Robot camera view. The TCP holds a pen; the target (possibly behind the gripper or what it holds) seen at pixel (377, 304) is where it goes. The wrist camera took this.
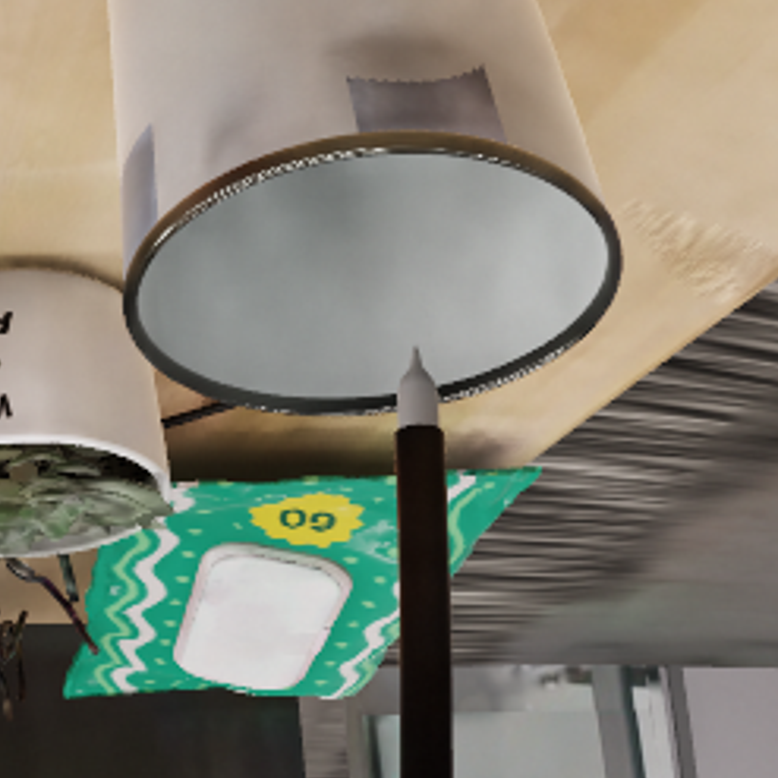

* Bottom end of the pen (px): x=415, y=346

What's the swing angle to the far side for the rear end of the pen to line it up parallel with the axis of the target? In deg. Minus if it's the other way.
-1
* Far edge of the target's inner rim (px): x=398, y=409

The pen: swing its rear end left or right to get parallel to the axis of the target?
Right

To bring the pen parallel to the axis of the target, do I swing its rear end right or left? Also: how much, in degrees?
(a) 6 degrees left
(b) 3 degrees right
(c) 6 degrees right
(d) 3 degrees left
c
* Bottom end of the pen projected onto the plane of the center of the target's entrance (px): x=411, y=326
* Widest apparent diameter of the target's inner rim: 474 px
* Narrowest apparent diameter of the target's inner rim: 254 px

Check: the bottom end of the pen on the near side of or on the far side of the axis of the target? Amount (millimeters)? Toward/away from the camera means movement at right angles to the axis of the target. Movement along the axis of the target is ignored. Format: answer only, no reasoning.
8 mm to the far side

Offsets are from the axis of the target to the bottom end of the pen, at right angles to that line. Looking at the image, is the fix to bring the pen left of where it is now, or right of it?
The fix is to bring it left.
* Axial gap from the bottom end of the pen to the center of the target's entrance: 4 mm
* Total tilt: 6 degrees
